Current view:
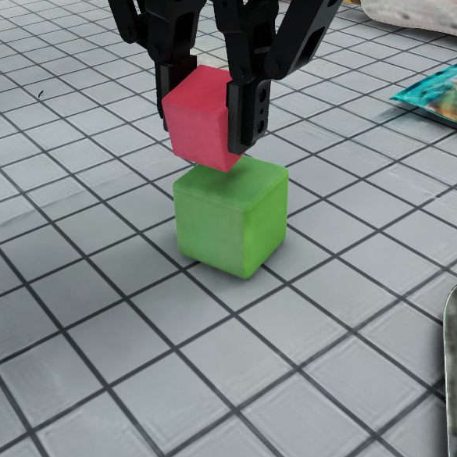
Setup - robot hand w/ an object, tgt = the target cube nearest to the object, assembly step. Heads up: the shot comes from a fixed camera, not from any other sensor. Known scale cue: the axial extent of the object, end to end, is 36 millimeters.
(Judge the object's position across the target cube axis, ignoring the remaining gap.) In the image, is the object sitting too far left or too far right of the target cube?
Left

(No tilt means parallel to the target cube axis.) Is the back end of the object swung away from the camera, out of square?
No

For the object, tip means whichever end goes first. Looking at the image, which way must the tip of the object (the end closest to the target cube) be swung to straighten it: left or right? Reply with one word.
left

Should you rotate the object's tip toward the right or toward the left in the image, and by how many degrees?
Toward the left, 5°

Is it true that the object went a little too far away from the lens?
Yes

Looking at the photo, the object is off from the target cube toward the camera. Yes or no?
No
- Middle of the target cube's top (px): (231, 174)
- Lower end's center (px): (217, 145)
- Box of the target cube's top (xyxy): [171, 146, 288, 206]
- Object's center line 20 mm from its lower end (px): (212, 114)
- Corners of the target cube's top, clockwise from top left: (171, 181), (218, 146), (288, 166), (245, 206)
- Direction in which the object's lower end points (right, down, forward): [0.13, 0.67, 0.73]
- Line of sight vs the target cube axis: 59°
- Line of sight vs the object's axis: 52°
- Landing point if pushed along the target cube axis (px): (218, 171)
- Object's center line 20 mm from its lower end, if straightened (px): (216, 110)
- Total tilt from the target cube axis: 12°
